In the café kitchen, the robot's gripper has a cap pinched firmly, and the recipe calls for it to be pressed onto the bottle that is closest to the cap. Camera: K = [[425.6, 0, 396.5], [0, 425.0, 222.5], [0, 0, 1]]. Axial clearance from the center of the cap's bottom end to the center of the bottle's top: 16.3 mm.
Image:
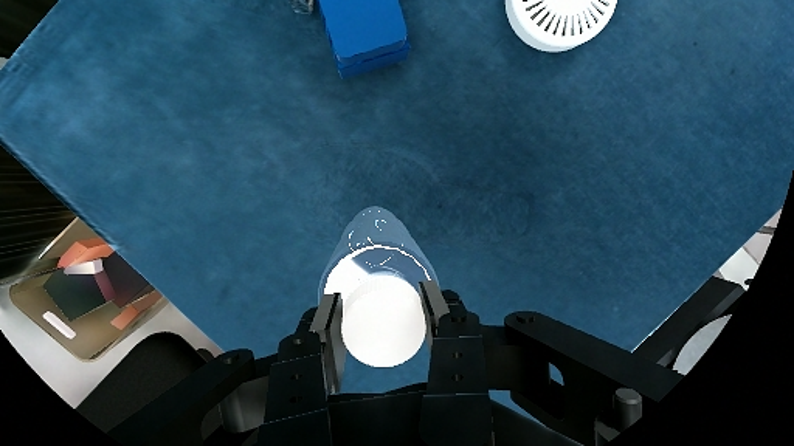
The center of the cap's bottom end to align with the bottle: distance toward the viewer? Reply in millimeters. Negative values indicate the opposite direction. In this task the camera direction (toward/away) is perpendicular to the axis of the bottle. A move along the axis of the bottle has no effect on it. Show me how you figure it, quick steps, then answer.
Leading end at x=382, y=312, bottle at x=382, y=308
Gap along the axis ≈ 16.3 mm
Pushed straight on, it lands at x=382, y=300
Its miss has a component of 7.2 px toward the viewer
Scale that way ≈ 2.22 px/mm
Offset = 7.2 / 2.22 = 3.2 mm
=> -3.2
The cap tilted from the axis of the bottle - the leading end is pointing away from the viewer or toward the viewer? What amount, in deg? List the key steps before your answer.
If it were straight, the cap would be seen about 19° from end-on
It's seen about 25° from end-on
Its rear end leans 25 - 19 = 6° away from the viewer, so its leading end points toward the viewer
=> 6° toward
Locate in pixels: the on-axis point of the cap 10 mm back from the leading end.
x=383, y=324
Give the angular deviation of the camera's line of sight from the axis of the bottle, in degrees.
18
